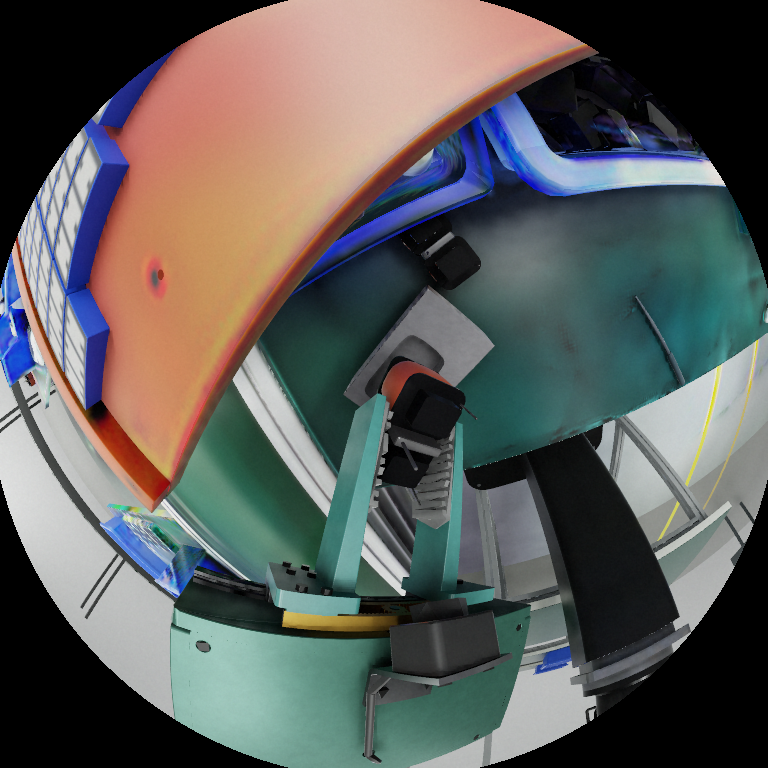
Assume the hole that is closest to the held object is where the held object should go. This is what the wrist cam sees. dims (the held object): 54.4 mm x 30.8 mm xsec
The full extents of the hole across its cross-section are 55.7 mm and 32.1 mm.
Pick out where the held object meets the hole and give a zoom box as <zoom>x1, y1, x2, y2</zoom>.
<zoom>250, 270, 500, 520</zoom>
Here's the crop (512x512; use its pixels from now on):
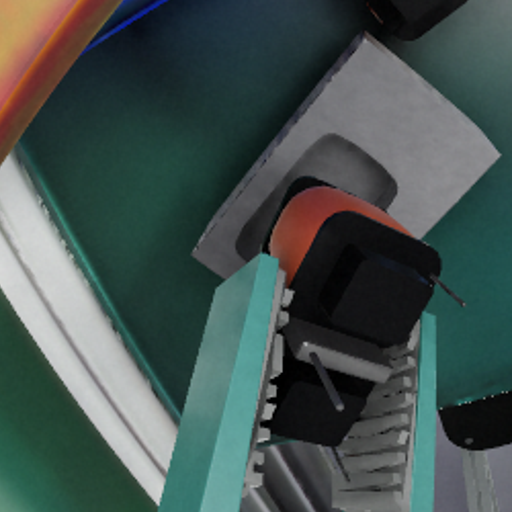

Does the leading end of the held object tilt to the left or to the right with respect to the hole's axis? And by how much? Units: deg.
left, 19 degrees

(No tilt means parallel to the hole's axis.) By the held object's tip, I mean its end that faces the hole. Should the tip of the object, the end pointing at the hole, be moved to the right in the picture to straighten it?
Yes

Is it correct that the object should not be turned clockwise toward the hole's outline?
No

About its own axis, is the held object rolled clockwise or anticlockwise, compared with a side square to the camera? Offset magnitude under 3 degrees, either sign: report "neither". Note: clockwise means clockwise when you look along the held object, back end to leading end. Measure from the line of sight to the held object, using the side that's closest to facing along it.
anticlockwise

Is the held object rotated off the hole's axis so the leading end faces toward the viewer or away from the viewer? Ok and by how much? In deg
away, 8 degrees
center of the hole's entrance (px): [313, 218]
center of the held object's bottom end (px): [301, 283]
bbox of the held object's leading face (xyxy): [208, 168, 395, 379]
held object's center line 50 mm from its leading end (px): [371, 398]
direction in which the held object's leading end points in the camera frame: [-0.21, -0.34, 0.92]
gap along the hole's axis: 41 mm
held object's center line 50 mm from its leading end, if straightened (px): [274, 421]
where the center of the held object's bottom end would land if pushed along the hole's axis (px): [313, 218]
